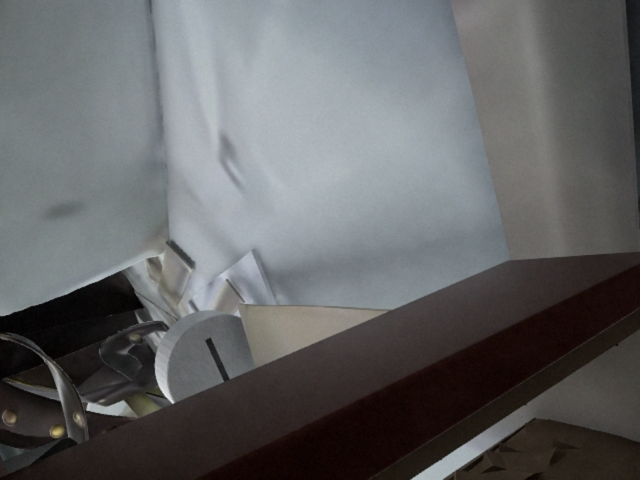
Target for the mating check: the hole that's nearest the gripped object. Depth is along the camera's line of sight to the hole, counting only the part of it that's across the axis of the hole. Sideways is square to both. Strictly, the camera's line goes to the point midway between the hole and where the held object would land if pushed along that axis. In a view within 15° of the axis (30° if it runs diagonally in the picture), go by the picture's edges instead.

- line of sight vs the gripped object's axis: 15°
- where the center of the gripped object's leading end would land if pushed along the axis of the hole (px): [237, 331]
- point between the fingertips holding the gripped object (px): [606, 362]
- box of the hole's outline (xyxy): [205, 337, 237, 399]
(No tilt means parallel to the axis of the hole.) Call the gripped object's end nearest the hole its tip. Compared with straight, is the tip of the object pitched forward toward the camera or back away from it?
The tip is pitched back away from the camera.
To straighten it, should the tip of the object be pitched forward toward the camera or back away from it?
The tip should be pitched forward toward the camera.
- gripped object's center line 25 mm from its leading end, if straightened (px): [273, 343]
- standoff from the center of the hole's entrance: 10.4 mm
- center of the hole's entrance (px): [221, 368]
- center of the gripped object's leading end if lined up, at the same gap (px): [230, 373]
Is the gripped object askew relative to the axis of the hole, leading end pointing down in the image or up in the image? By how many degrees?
1° down
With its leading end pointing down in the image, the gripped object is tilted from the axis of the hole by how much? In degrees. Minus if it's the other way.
+1
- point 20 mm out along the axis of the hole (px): [239, 378]
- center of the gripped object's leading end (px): [247, 335]
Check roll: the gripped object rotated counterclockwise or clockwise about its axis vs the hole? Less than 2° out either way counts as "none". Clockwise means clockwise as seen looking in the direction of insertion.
clockwise
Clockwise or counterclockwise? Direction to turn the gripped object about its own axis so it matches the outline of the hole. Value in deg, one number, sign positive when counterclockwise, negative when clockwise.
+9
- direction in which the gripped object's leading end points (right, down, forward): [-0.40, 0.12, 0.91]
